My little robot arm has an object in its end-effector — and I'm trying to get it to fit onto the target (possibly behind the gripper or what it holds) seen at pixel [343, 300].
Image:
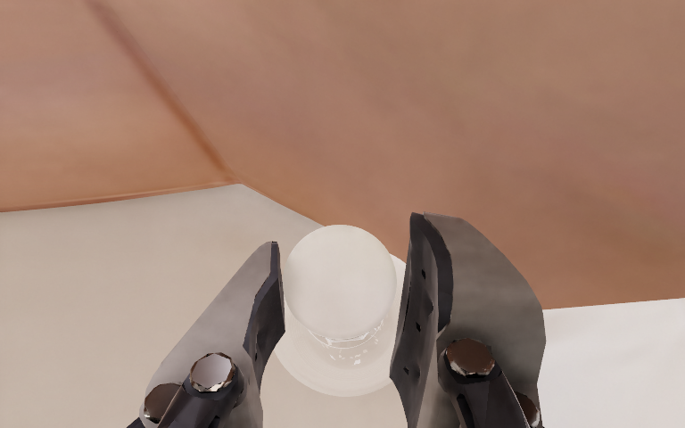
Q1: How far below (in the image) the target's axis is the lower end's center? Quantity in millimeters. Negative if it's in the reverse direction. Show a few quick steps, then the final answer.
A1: Lower end at [340, 285], target at [343, 300]
Gap along the axis ≈ 1.6 mm
Pushed straight on, it lands at [340, 286]
Its miss has a component of 14.4 px up in the image
Scale that way ≈ 3.26 px/mm
Offset = 14.4 / 3.26 = 4.4 mm
So: -4.4

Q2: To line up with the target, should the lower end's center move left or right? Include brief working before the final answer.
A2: Lower end at [340, 285], target at [343, 300]
Gap along the axis ≈ 1.6 mm
Pushed straight on, it lands at [340, 286]
Its miss has a component of 2.6 px left
Scale that way ≈ 3.22 px/mm
Offset = 2.6 / 3.22 = 0.8 mm
So: right

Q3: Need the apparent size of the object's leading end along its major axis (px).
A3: 106 px

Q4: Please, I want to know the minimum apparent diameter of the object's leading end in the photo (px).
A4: 104 px

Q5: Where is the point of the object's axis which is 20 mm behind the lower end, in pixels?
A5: [339, 278]

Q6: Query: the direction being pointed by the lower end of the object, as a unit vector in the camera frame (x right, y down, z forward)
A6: [0.01, 0.24, 0.97]

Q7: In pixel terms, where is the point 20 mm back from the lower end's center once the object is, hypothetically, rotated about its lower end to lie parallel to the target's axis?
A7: [339, 277]
